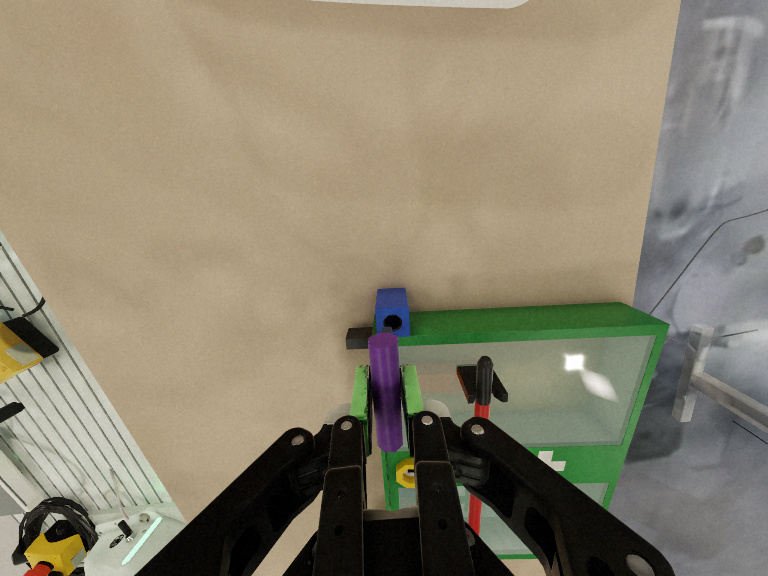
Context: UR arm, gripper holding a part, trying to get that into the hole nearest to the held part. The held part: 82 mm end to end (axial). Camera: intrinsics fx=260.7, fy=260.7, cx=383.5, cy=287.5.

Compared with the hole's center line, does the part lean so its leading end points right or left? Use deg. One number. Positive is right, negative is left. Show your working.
Leading end at (387, 330)
50 mm back along its center line: (386, 367)
If it were straight, that would be at (386, 367)
The difference has a component of 0.3 px right
At about 1.57 px/mm, that's 0.3 / 1.57 = 0.2 mm
Its back end leans asin(0.2 / 50) = 0° that way
=> 0
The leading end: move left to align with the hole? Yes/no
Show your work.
Leading end at (387, 330), hole at (392, 323)
Gap along the axis ≈ 7.4 mm
Pushed straight in, it lands at (387, 325)
Its miss has a component of 5.7 px left
Scale that way ≈ 1.19 px/mm
Offset = 5.7 / 1.19 = 4.8 mm
=> no
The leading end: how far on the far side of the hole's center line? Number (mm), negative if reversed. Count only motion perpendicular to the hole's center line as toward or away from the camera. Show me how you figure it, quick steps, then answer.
Leading end at (387, 330), hole at (392, 323)
Gap along the axis ≈ 7.4 mm
Pushed straight in, it lands at (387, 325)
Its miss has a component of 2.7 px to the far side
Scale that way ≈ 1.06 px/mm
Offset = 2.7 / 1.06 = 2.5 mm
=> 2.5
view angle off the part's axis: 28°
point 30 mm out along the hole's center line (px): (393, 341)
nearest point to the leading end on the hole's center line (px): (392, 327)
